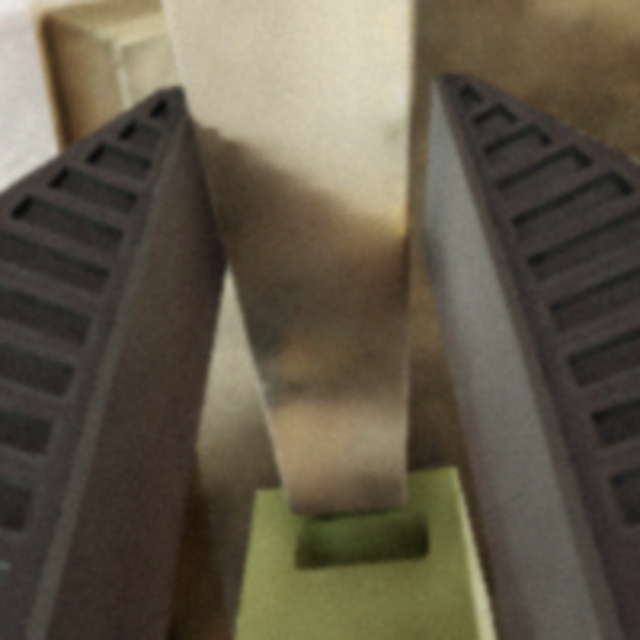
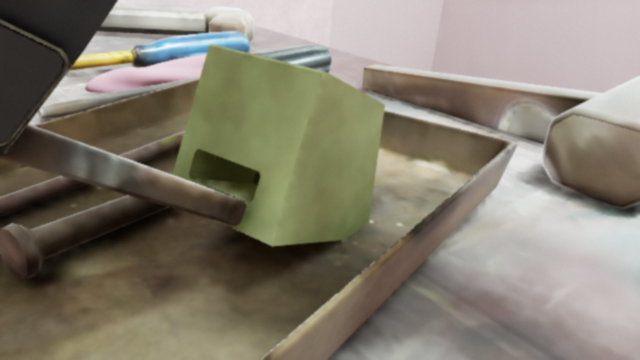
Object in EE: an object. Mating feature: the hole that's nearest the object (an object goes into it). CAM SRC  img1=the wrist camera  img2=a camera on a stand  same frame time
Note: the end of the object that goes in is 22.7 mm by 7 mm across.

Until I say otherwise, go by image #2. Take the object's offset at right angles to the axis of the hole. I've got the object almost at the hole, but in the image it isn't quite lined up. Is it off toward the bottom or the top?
bottom
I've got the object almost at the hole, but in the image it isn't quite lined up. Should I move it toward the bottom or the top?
top
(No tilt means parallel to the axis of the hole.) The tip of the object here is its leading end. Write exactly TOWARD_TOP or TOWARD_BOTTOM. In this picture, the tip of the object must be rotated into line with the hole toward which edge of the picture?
TOWARD_TOP
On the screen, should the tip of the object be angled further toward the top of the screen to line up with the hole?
Yes
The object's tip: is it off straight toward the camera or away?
Toward, by 8°.
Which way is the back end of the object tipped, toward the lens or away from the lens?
Away from the lens
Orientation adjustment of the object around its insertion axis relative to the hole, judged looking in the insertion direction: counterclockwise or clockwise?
clockwise
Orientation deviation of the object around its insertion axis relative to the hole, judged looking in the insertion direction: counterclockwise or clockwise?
counterclockwise
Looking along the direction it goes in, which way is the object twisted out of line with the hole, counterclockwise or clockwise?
It's twisted 3° counterclockwise out of line.
